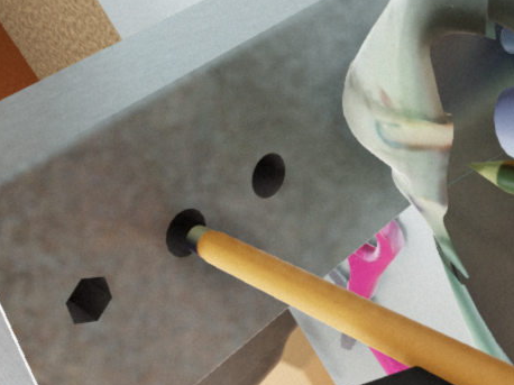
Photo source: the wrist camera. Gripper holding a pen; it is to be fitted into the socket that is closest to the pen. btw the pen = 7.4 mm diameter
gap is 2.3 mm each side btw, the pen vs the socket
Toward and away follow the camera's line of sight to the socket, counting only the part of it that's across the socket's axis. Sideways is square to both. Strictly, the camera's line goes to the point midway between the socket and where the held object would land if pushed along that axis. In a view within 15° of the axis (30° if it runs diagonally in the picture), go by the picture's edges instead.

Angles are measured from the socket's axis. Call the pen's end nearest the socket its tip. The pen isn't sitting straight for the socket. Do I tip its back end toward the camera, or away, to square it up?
Away
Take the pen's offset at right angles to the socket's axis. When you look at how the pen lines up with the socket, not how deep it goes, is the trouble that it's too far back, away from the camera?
Yes
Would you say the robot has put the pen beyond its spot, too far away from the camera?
Yes
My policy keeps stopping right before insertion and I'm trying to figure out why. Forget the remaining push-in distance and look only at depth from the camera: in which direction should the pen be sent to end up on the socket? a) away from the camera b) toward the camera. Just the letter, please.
b
